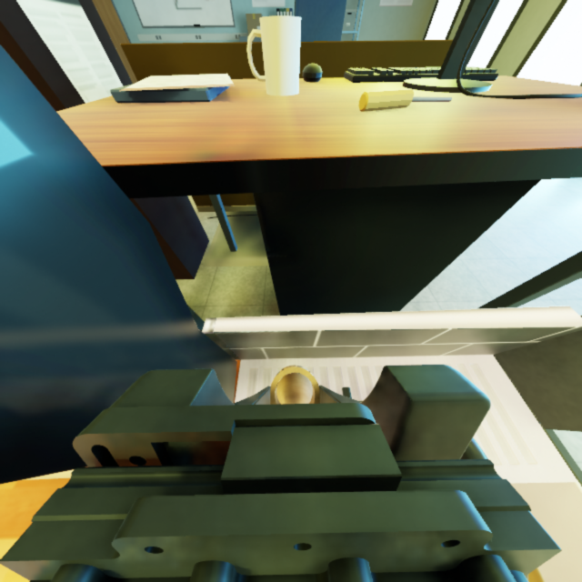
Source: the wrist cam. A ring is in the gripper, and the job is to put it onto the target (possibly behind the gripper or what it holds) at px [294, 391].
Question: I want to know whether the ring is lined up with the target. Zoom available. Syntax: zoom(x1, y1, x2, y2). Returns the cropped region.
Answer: zoom(240, 330, 340, 430)
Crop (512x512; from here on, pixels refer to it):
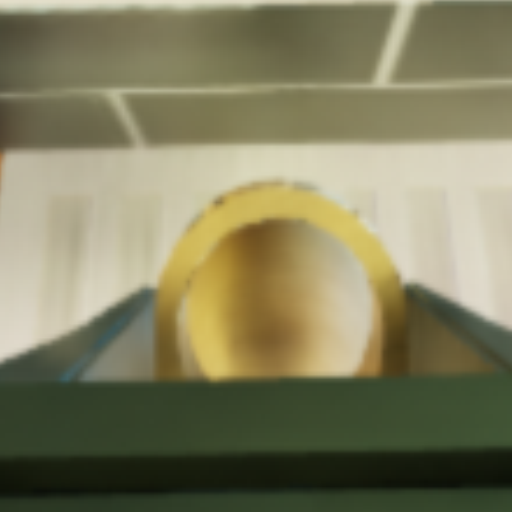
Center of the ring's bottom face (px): (279, 307)
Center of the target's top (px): (280, 313)
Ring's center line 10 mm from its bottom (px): (280, 321)
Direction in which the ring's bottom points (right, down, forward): [0.01, 0.32, 0.95]
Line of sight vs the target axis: 4.6 degrees
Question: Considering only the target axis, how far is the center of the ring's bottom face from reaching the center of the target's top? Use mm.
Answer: Hard to tell from nearly end-on: probably 5 to 25 mm. A look from the side would settle it.
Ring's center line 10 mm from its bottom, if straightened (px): (279, 301)
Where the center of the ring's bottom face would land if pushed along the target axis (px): (278, 315)
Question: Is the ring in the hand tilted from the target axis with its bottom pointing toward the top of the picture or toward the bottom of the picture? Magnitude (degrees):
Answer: Up, 16.3 degrees
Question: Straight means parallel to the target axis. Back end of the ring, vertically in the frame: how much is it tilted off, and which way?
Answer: 16.3°, down
